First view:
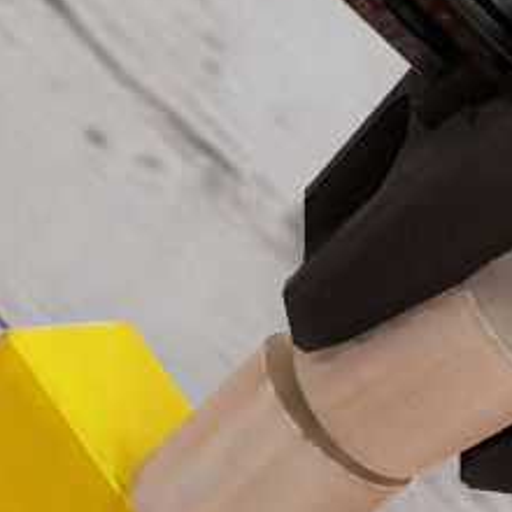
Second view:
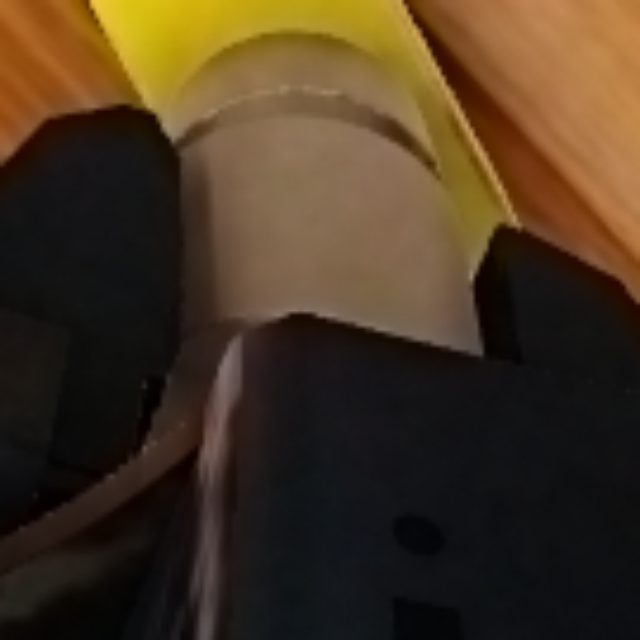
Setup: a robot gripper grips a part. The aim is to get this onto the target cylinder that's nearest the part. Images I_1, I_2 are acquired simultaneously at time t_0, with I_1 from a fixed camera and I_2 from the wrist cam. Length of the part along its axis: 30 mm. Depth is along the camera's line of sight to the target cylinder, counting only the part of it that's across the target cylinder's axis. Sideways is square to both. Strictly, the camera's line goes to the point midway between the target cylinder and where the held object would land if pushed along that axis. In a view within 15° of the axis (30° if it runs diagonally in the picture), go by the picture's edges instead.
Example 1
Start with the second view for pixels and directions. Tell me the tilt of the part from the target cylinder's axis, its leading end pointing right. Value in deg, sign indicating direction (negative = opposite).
1
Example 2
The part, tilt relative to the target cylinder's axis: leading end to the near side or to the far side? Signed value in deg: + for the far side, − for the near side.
-14
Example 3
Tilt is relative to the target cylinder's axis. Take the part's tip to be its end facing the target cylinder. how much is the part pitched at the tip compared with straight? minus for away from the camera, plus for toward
+14°
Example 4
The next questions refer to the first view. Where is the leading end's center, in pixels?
[367, 384]
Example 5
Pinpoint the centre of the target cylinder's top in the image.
[343, 407]
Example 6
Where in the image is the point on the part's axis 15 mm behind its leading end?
[445, 337]
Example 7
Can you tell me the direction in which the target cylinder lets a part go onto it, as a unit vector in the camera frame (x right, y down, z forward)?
[-0.72, 0.62, 0.31]
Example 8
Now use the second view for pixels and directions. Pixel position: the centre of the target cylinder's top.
[296, 241]
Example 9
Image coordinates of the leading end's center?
[295, 260]
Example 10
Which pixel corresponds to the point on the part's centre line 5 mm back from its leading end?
[294, 291]
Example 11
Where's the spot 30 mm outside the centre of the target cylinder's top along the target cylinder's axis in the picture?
[300, 361]
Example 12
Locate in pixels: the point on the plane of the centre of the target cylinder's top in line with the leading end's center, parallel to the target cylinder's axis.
[294, 243]
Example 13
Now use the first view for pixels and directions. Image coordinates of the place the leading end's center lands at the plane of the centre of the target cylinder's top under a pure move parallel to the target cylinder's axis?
[342, 407]
